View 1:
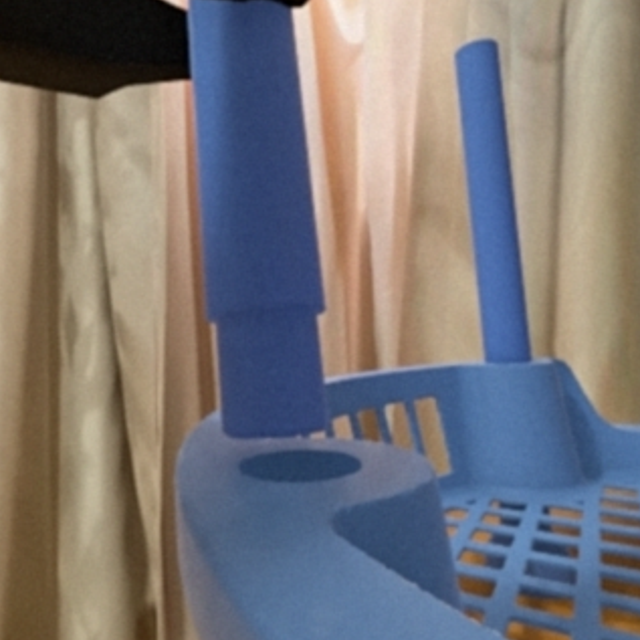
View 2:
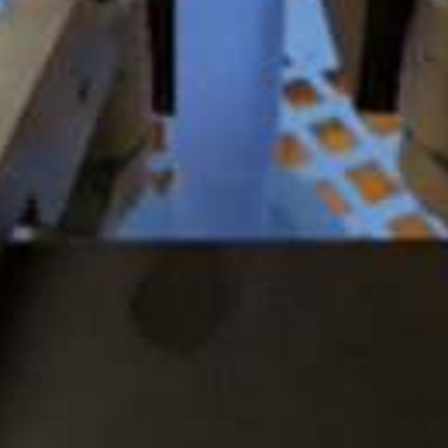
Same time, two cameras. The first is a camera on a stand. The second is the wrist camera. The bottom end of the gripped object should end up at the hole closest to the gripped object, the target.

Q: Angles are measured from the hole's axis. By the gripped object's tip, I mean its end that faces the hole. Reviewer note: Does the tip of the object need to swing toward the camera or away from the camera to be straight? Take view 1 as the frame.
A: The tip needs to swing 7° away from the camera.
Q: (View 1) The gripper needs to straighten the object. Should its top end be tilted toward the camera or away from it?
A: toward
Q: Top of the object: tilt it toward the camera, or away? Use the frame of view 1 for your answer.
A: Toward
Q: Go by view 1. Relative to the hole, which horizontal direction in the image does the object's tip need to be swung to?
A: Left
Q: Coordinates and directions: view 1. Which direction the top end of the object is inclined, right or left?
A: It is inclined to the left.
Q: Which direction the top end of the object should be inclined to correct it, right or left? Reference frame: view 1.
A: It should be inclined to the right.
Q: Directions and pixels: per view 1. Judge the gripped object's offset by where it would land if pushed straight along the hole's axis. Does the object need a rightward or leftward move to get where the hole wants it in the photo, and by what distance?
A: Rightward, 3.5 mm
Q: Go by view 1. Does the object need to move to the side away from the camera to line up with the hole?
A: No
